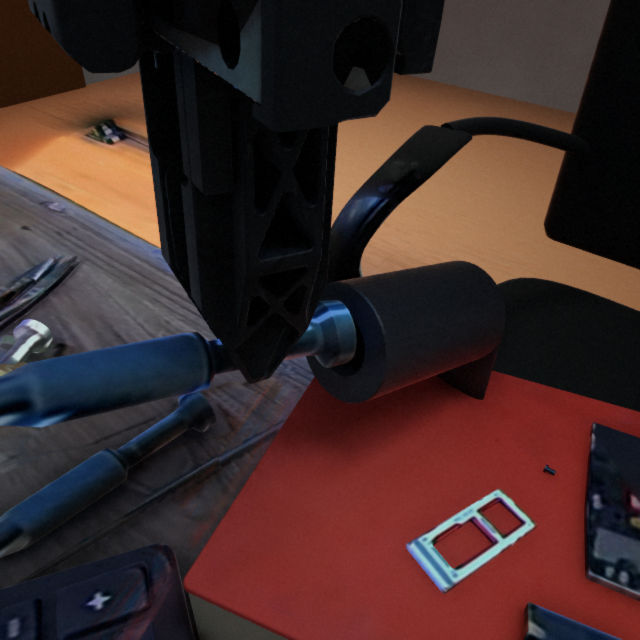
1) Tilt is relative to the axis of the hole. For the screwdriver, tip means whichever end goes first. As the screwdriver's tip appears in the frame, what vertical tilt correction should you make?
Tip tilted up
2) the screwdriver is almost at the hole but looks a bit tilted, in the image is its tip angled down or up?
its tip is angled down.
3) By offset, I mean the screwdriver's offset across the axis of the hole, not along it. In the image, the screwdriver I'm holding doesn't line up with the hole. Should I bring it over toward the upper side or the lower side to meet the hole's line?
lower
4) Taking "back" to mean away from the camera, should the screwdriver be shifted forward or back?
back
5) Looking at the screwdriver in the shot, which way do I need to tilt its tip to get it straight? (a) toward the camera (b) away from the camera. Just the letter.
b
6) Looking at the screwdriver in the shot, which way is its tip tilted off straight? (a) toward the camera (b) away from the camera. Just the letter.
a
